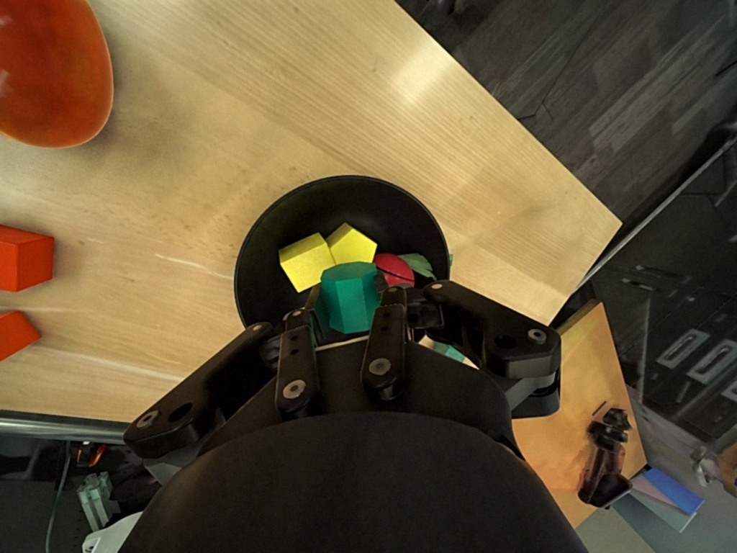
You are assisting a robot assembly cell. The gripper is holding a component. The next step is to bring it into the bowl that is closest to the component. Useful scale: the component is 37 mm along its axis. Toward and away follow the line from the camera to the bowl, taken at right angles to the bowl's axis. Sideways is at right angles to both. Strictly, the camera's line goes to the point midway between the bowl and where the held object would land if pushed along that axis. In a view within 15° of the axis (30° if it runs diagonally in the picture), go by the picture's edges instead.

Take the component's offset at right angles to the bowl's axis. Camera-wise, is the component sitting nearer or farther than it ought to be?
nearer
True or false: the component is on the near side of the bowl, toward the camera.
True
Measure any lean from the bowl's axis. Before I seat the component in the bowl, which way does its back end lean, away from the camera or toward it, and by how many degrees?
Toward the camera, by 6 degrees.
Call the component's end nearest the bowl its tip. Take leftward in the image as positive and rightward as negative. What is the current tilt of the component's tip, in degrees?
-10°
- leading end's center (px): (352, 285)
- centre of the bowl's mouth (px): (353, 291)
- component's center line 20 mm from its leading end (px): (352, 295)
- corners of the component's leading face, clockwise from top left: (336, 263), (361, 260), (367, 305), (344, 308)
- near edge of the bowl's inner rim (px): (301, 190)
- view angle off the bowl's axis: 26 degrees
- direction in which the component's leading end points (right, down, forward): [-0.06, -0.33, 0.94]
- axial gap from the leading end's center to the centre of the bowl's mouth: 4.2 mm
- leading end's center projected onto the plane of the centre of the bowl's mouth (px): (351, 283)
